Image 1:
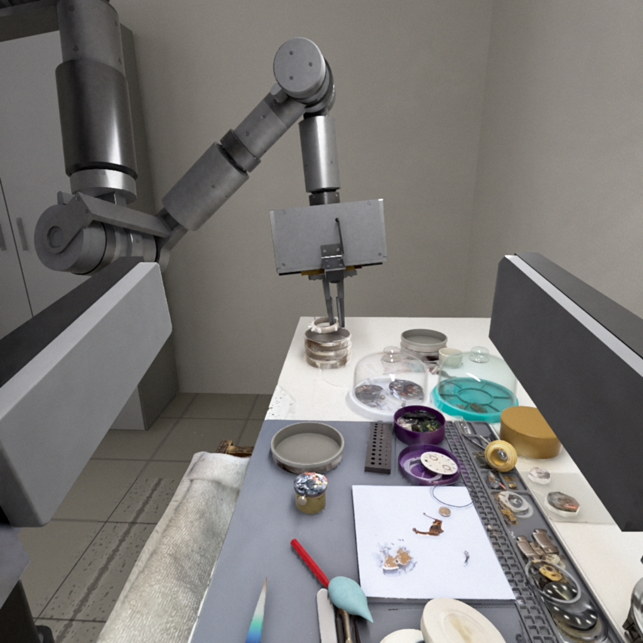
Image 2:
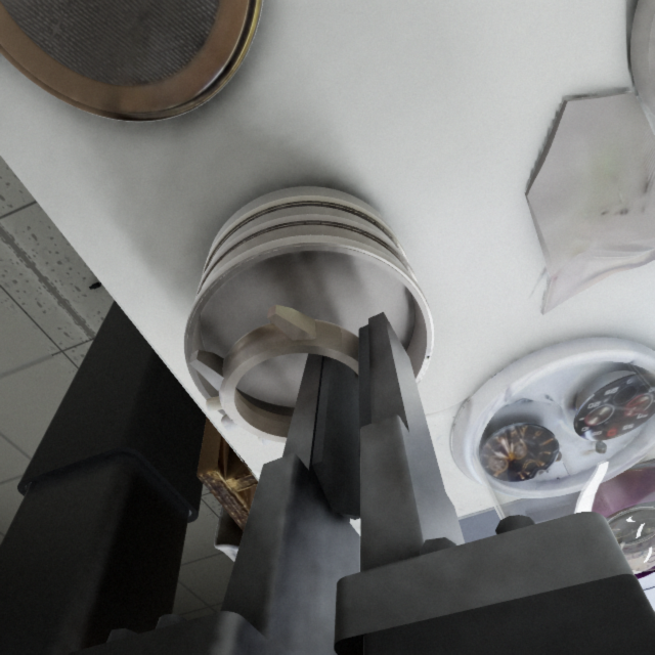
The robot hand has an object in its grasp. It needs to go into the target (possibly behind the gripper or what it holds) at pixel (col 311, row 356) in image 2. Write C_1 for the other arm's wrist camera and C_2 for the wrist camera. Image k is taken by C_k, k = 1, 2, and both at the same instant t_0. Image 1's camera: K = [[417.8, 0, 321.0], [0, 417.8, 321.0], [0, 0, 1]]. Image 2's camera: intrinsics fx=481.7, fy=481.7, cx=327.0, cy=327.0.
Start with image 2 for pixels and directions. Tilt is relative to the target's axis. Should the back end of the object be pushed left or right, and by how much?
Right, 2°
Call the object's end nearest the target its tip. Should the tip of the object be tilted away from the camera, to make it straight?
Yes
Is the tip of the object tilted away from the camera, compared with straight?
No
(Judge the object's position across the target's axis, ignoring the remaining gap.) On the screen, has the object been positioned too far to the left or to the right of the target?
It has been positioned too far to the left.
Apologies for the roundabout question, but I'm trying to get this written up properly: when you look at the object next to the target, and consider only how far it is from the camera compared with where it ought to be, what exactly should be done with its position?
Move it farther from the camera
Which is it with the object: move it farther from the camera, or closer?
Move it farther from the camera, 1.0 mm.
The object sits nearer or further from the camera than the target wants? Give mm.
Nearer, 1.0 mm.
